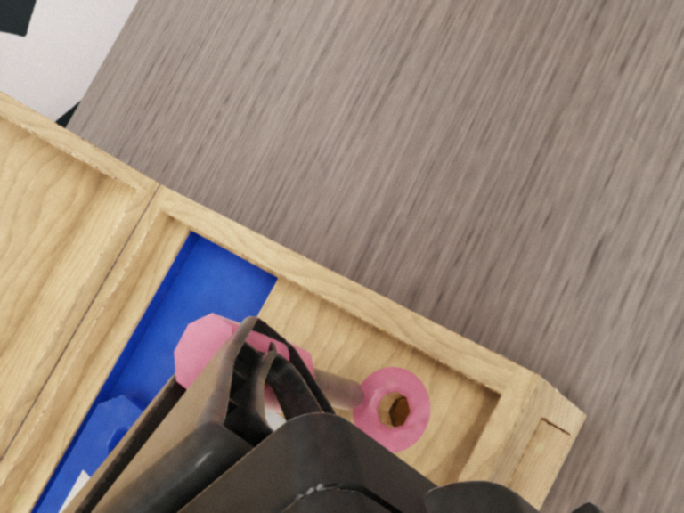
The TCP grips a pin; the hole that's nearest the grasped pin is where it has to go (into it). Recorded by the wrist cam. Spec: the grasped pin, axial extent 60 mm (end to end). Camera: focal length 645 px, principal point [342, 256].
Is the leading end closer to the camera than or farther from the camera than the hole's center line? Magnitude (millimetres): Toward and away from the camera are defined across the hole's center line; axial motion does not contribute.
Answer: 10 mm farther

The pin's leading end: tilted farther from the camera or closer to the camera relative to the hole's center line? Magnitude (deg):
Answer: 3.9° closer

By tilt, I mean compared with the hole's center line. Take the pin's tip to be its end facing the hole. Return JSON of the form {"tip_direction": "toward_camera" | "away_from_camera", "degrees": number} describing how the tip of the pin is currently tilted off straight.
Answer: {"tip_direction": "toward_camera", "degrees": 3.9}

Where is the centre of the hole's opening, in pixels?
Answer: [390, 408]

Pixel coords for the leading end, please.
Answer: [356, 396]

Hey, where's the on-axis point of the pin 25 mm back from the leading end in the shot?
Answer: [304, 382]

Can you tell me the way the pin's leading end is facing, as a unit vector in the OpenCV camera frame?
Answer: [0.51, 0.31, 0.80]

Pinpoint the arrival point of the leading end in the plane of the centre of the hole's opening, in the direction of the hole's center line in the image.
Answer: [358, 397]

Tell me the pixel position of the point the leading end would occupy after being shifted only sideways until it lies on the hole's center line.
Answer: [388, 408]
